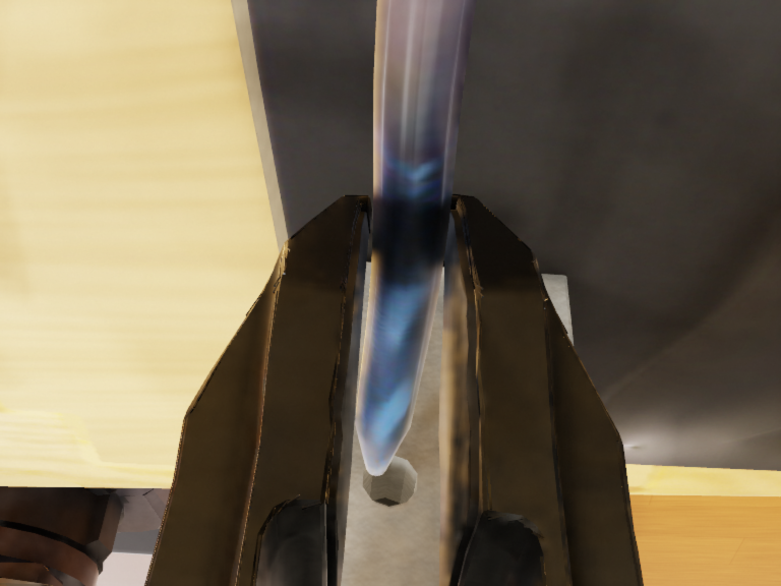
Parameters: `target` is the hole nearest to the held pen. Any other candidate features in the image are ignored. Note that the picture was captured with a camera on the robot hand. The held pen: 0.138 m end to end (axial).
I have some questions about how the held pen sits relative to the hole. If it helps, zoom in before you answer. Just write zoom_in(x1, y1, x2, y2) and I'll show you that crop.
zoom_in(250, 360, 460, 570)
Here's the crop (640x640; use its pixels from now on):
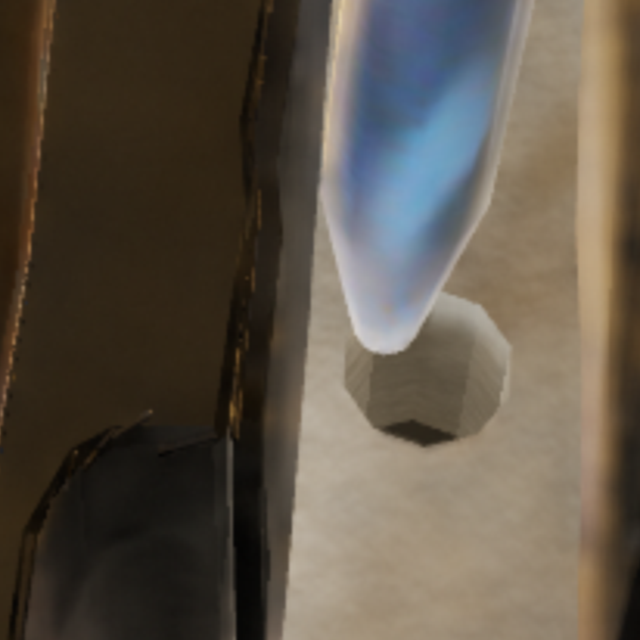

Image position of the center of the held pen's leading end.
(386, 325)

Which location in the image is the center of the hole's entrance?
(427, 365)

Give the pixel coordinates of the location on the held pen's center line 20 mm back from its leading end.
(401, 171)

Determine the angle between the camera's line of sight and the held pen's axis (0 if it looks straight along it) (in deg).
26 degrees

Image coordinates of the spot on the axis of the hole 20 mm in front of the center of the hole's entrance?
(449, 219)

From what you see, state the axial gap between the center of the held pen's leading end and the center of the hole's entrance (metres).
0.0043 m

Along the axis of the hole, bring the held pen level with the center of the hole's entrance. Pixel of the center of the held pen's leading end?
(382, 355)

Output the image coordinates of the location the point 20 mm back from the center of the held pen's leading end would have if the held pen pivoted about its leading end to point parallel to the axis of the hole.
(404, 171)

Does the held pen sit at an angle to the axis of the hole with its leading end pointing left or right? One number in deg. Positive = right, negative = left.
0

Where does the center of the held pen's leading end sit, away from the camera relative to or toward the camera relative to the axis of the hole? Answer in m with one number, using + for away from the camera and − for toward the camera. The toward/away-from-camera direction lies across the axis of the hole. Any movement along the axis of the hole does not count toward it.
0.0003

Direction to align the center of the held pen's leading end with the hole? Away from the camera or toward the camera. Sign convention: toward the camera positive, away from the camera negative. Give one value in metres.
0.0003

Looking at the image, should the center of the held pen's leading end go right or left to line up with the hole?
right

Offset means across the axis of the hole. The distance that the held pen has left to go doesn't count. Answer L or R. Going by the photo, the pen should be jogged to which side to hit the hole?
R

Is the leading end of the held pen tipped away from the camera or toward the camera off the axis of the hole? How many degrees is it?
0 degrees

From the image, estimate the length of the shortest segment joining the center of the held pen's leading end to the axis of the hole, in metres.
0.0030 m
